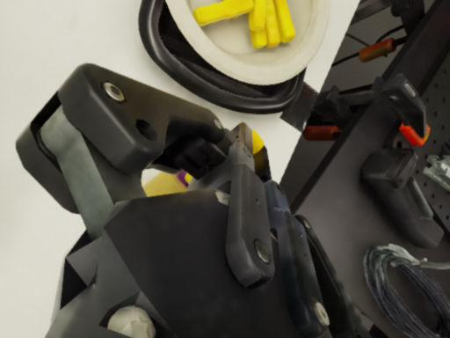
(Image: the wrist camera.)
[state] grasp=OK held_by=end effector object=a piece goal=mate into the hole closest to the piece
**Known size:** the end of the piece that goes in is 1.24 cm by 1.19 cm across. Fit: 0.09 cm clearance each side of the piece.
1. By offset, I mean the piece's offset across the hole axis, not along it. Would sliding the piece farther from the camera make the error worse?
No

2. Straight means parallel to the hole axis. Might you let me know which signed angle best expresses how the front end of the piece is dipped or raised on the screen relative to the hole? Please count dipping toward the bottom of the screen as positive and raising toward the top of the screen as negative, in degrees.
-4.5°

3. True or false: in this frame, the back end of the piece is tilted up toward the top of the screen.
False

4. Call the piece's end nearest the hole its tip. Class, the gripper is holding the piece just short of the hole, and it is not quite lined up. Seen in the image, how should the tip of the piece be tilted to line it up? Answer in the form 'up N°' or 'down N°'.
down 4.5°

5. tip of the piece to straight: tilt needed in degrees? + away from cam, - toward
-12.2°

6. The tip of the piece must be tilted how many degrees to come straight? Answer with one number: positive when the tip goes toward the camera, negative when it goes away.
+12.2°

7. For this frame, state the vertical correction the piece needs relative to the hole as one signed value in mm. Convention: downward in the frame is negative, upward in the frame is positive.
+2.4 mm

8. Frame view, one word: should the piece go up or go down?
up

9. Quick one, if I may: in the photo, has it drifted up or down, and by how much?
Down, 2.4 mm
